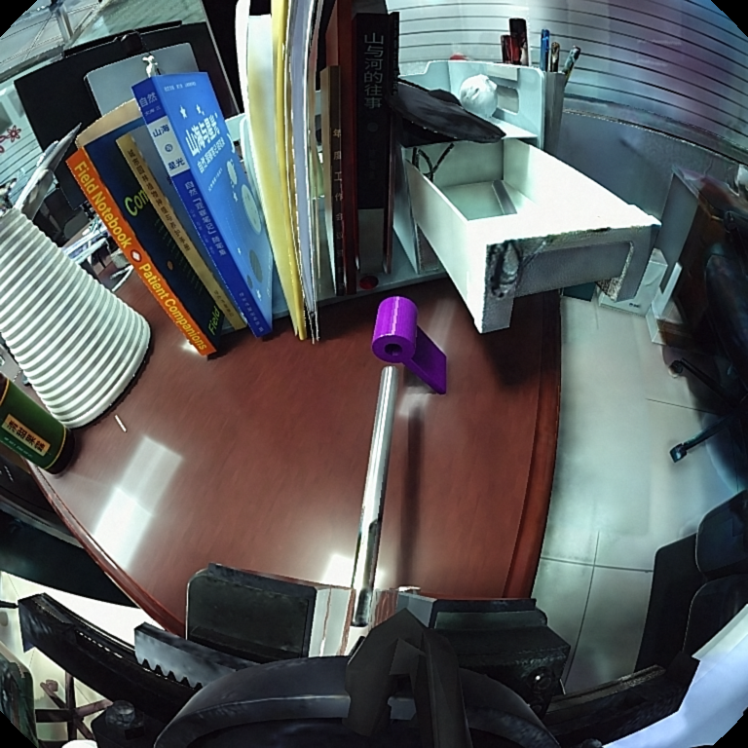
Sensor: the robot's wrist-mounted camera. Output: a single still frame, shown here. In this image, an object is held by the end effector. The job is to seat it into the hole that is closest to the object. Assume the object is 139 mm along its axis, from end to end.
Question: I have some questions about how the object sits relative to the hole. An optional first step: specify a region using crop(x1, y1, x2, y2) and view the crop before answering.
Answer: crop(340, 320, 450, 430)
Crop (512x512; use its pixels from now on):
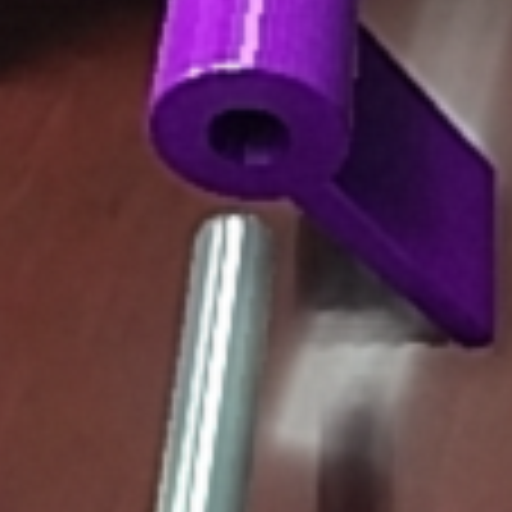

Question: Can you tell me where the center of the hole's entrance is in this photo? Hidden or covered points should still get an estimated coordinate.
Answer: x=248, y=137

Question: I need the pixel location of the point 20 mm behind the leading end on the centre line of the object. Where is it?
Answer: x=221, y=360

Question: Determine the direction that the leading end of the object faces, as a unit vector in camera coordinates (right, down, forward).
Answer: [0.12, -0.78, 0.62]

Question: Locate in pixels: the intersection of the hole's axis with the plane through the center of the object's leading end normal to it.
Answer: x=239, y=209

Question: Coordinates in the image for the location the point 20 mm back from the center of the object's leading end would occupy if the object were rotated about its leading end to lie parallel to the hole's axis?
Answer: x=220, y=363

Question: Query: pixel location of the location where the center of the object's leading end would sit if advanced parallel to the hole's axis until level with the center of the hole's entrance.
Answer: x=246, y=157

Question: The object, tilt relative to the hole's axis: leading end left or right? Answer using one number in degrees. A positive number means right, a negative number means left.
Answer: -0.3

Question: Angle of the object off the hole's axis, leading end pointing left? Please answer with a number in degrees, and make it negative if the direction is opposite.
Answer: 0.3

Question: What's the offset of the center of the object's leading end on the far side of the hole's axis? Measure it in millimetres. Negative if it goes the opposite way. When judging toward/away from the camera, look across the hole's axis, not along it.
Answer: 4

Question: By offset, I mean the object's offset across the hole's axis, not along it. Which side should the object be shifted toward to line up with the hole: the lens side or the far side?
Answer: the lens side

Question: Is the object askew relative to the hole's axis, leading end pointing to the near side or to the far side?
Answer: Far side
